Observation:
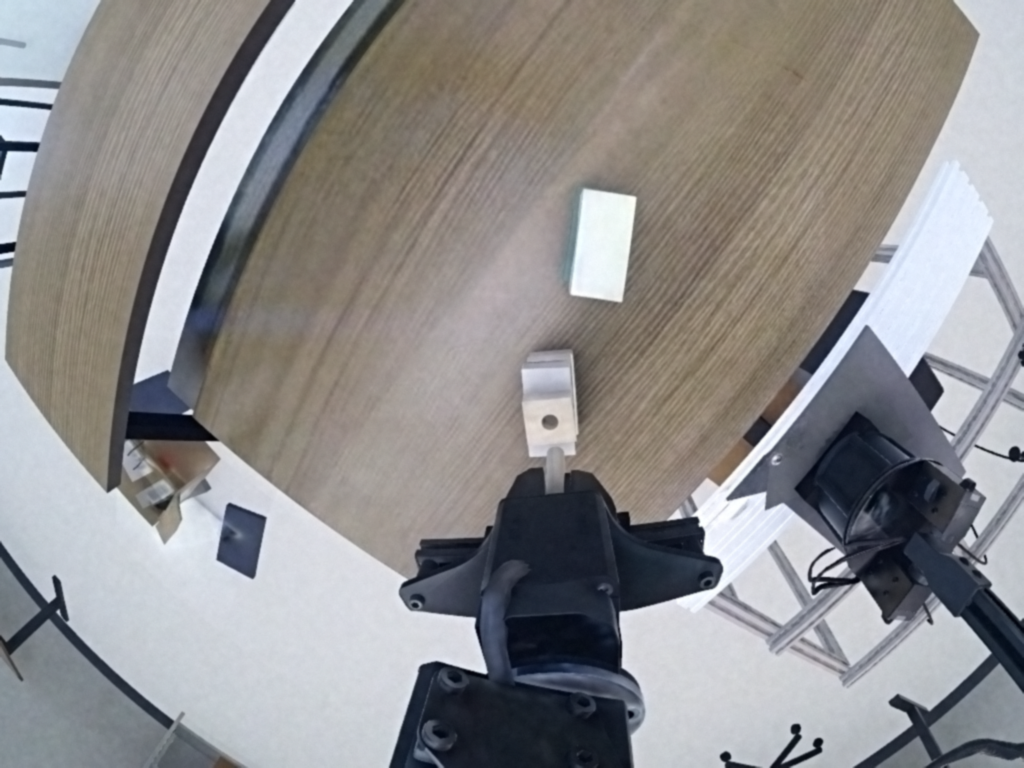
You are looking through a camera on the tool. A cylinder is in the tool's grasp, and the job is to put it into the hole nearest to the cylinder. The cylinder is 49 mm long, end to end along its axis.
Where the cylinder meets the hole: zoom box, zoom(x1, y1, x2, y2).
zoom(480, 350, 620, 490)
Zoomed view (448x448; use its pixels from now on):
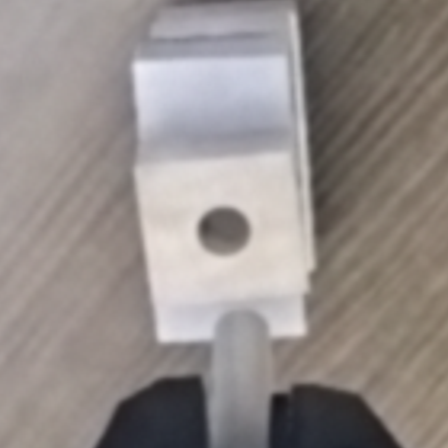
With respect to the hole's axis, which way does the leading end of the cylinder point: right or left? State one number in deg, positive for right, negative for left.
-2
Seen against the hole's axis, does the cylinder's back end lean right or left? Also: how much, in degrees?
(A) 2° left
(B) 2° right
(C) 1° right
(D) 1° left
B
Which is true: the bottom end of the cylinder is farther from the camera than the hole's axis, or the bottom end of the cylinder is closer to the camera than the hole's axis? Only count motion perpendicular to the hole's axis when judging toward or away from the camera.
closer
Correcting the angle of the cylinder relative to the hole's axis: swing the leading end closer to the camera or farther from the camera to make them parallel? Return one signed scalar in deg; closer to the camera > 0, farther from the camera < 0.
-7
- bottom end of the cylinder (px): (241, 333)
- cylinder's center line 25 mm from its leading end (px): (245, 430)
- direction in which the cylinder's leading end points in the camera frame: [0.06, -0.41, 0.91]
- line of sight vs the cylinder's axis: 33°
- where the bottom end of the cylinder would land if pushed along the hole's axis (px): (243, 212)
